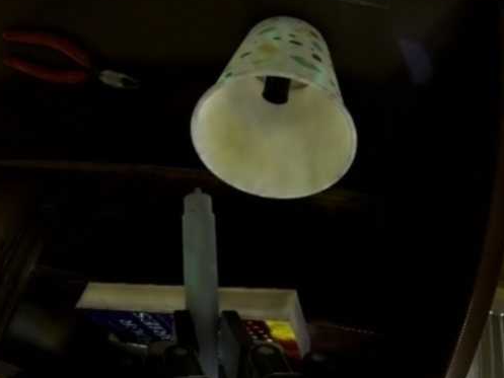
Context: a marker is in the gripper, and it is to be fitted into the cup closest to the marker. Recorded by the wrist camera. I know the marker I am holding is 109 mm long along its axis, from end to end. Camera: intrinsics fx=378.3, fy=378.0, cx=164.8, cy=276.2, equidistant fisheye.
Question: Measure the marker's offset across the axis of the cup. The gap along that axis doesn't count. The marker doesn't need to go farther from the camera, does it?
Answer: No, it doesn't.

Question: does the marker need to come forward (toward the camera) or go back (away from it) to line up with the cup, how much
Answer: forward, 16 mm

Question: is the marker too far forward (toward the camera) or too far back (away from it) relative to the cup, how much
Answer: too far back, 16 mm

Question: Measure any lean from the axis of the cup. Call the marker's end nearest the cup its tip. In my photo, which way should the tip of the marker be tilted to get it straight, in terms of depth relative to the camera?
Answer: Away from the camera

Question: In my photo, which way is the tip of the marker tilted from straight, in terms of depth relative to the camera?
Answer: Toward the camera

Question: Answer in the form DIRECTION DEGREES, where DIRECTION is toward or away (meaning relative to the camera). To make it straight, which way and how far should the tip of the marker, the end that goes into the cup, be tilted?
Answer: away 11

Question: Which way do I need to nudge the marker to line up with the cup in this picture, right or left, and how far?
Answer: Right, 33 mm

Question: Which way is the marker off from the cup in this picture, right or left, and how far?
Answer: Left, 33 mm

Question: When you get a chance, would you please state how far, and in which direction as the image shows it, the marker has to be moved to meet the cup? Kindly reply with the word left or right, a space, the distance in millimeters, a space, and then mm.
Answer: right 33 mm

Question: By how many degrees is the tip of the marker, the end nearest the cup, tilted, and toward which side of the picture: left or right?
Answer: 16° to the left
